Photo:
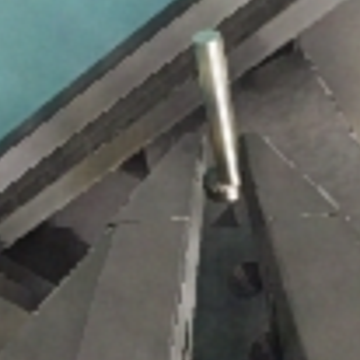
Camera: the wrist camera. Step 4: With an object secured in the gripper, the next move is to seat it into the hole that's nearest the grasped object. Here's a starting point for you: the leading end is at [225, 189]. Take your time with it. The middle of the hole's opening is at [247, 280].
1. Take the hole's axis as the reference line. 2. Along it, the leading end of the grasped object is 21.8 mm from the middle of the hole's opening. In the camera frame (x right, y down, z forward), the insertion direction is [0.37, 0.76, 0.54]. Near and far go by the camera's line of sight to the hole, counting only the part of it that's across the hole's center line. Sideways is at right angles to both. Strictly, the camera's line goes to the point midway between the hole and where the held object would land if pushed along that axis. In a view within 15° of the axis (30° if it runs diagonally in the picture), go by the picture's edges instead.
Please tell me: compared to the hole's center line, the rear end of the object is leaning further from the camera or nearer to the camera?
Further

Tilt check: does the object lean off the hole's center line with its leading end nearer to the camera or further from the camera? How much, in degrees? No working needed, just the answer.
Nearer, 3.5°

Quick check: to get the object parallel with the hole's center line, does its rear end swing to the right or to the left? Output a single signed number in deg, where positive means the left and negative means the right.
15.5

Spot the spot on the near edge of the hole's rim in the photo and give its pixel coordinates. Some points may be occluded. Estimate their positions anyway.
[255, 295]

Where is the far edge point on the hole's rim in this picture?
[239, 265]

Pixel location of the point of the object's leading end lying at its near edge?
[233, 202]

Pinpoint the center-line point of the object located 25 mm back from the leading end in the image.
[201, 54]

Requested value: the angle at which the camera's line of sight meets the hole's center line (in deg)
40.7°

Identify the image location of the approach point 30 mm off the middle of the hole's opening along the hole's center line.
[179, 166]

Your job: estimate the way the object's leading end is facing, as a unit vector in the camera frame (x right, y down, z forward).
[0.14, 0.89, 0.44]

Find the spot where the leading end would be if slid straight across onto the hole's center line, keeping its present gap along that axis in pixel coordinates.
[199, 200]

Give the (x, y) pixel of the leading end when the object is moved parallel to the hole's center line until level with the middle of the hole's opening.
[270, 270]
